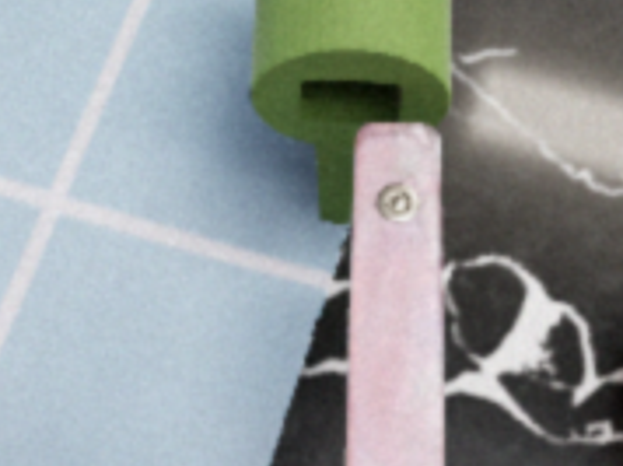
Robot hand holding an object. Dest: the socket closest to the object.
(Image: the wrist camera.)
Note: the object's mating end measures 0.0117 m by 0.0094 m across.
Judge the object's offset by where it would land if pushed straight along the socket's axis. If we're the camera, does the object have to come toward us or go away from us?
away from us
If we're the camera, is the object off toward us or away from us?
toward us
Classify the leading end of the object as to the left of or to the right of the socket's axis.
right
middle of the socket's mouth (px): [351, 102]
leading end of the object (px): [397, 134]
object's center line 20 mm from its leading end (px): [396, 271]
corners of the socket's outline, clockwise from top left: [301, 78], [405, 83], [397, 125], [299, 120]
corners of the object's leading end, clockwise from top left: [357, 117], [438, 120], [434, 151], [356, 149]
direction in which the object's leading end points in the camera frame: [0.00, -0.91, 0.41]
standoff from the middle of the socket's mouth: 7.0 mm
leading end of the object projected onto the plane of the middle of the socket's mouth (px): [397, 90]
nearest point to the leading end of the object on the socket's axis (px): [350, 146]
